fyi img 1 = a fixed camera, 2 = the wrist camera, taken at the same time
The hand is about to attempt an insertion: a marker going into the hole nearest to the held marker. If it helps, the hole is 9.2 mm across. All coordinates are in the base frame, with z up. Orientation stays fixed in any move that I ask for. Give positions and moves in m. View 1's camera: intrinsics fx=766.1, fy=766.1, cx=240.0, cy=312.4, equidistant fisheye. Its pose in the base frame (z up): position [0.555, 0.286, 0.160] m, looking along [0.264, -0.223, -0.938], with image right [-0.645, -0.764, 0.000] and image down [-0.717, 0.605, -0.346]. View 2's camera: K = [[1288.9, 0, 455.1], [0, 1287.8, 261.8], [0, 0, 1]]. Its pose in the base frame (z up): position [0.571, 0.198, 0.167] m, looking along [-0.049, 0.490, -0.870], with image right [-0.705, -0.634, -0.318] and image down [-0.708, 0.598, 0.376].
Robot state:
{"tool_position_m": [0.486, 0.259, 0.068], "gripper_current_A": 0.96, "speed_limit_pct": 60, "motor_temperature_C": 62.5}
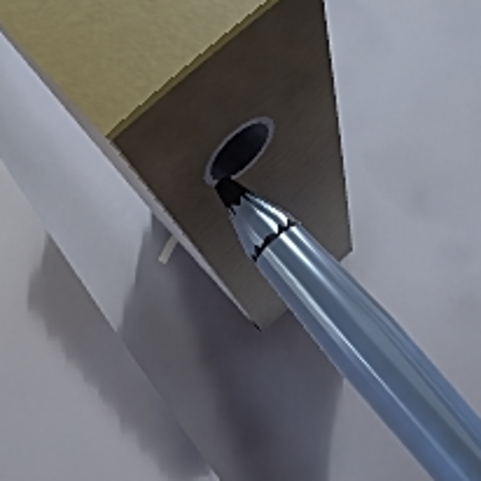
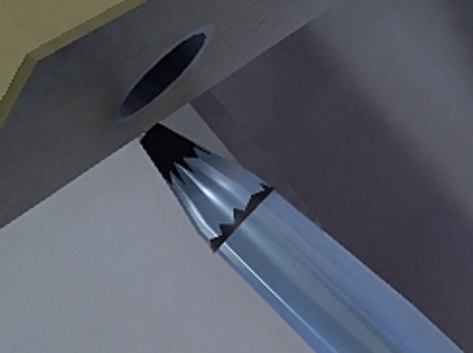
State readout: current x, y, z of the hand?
[0.486, 0.259, 0.068]
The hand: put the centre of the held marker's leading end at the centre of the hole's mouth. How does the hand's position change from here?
[0.002, -0.005, 0.000]
